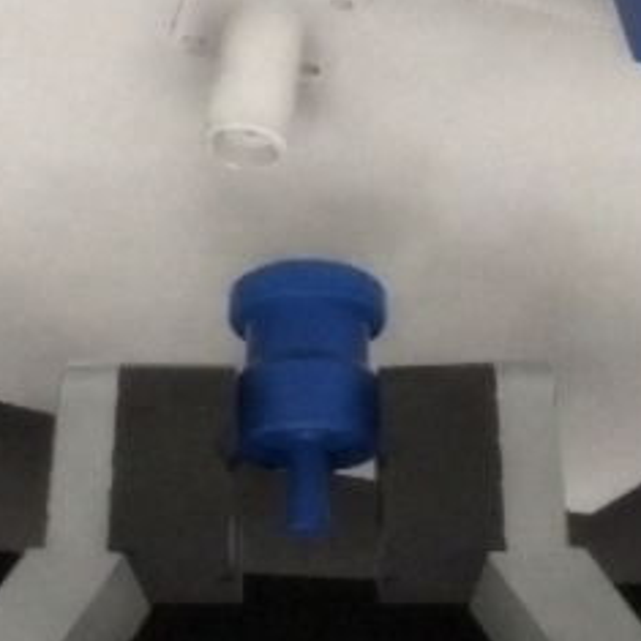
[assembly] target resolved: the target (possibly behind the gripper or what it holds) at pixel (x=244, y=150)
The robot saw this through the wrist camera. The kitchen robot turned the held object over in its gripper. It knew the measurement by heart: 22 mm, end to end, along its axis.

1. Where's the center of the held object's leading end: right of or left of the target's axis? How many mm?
7.6 mm right

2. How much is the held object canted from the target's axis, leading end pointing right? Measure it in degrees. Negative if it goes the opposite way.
-6

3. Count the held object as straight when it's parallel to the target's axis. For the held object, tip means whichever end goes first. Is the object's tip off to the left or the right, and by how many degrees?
The left, 6°

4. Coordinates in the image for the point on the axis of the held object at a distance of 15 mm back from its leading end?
(307, 448)

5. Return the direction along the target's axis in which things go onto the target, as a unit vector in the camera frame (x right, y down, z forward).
[0.11, -0.77, 0.62]

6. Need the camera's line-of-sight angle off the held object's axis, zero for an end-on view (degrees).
65

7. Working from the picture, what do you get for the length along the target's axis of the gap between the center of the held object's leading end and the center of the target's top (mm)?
14.1

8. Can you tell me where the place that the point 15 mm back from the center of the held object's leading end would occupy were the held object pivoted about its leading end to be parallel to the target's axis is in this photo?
(287, 447)

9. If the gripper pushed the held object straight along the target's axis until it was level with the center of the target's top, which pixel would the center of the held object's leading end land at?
(324, 158)
